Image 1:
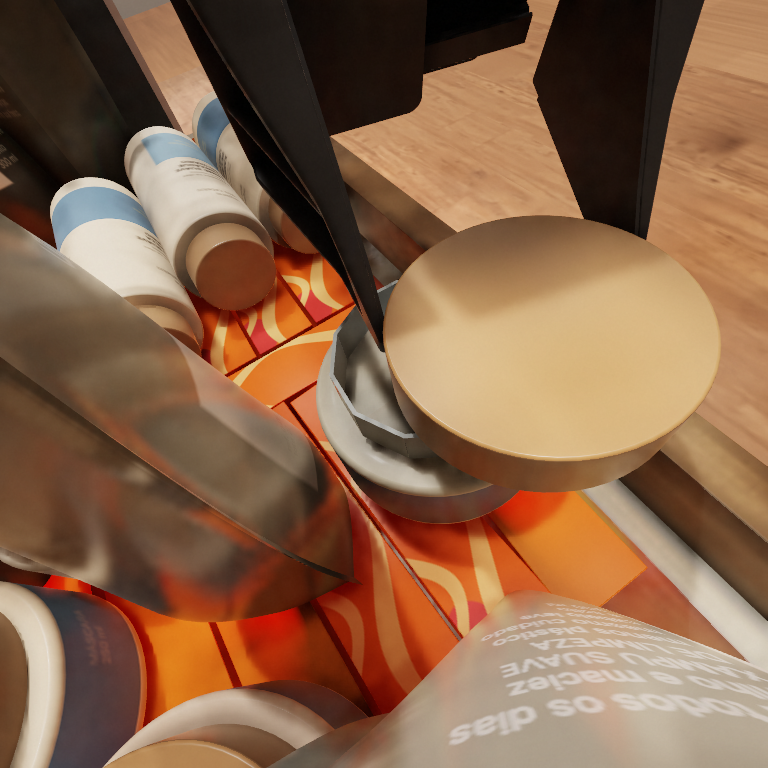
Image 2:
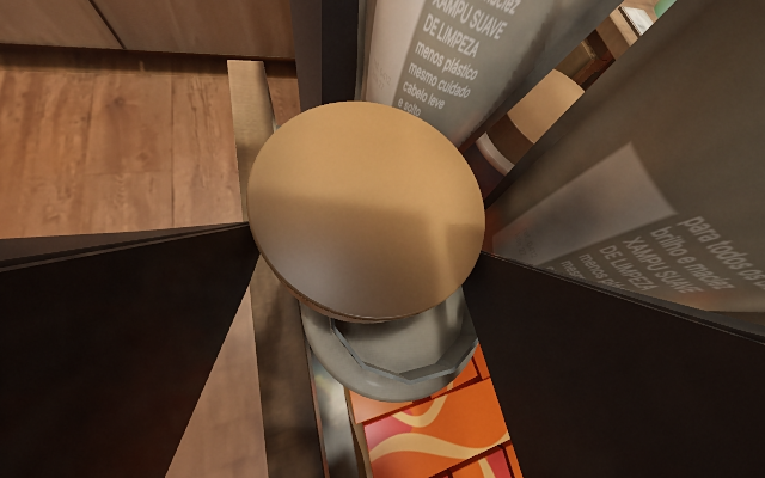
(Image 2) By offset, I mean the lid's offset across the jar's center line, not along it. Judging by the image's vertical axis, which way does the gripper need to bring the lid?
Down

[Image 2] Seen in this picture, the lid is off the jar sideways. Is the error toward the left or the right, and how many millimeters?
Toward the left, 21 mm

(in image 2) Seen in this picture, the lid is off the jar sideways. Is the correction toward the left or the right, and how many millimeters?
Toward the right, 21 mm

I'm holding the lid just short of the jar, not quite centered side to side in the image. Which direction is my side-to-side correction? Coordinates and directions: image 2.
Rightward.
